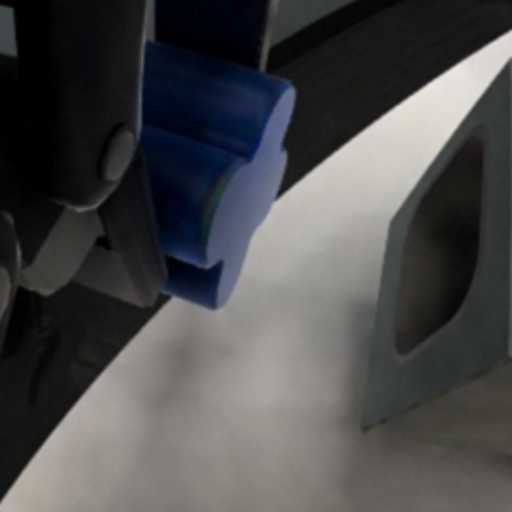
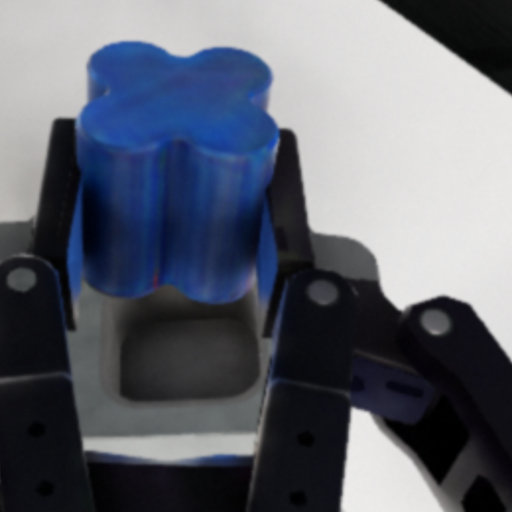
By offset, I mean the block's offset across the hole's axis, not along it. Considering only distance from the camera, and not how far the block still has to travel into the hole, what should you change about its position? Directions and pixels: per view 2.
Move it closer to the camera
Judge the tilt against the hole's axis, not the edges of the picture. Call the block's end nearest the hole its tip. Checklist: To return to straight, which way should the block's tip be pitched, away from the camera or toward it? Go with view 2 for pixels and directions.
The tip should be pitched 5° away from the camera.
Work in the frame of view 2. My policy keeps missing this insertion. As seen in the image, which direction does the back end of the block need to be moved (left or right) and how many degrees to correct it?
Left, 9 degrees
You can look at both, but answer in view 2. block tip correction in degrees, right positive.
9
